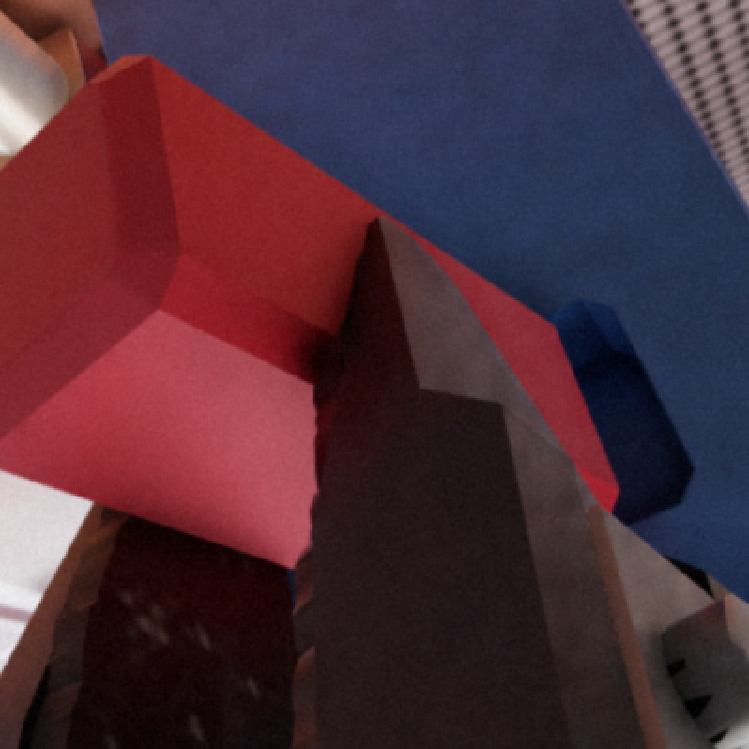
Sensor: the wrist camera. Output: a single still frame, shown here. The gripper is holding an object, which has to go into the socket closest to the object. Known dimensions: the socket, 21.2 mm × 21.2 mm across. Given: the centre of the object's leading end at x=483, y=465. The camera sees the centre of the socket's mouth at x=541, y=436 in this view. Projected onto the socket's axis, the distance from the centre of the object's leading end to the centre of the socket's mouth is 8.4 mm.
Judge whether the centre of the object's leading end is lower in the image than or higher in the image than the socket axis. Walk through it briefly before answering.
Leading end at x=483, y=465, socket at x=541, y=436
Gap along the axis ≈ 8.4 mm
Pushed straight in, it lands at x=513, y=490
Its miss has a component of 49.6 px toward the bottom of the picture
Scale that way ≈ 10.73 px/mm
Offset = 49.6 / 10.73 = 4.6 mm
Answer: lower
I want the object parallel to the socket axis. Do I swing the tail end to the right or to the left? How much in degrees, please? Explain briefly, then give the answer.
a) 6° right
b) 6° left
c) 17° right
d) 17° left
Leading end at x=483, y=465
30 mm back along its center line: x=225, y=338
If it were straight, that would be at x=333, y=341
The difference has a component of 119.3 px to the left
At about 13.94 px/mm, that's 119.3 / 13.94 = 8.6 mm
Its tail end leans asin(8.6 / 30) = 17° that way, so its leading end points to the right
Answer: c
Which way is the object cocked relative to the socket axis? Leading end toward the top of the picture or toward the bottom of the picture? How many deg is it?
down, 4°
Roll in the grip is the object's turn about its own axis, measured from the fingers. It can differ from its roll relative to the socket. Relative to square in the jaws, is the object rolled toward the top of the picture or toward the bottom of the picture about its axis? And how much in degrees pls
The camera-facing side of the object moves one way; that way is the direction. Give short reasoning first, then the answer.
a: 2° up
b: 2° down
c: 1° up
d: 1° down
Across its leading end, its midline runs from x=391, y=521 to x=585, y=403
Square in the fingers, that would run from x=392, y=525 to x=584, y=400
So it's rolled about 2° toward the bottom of the picture
Answer: b
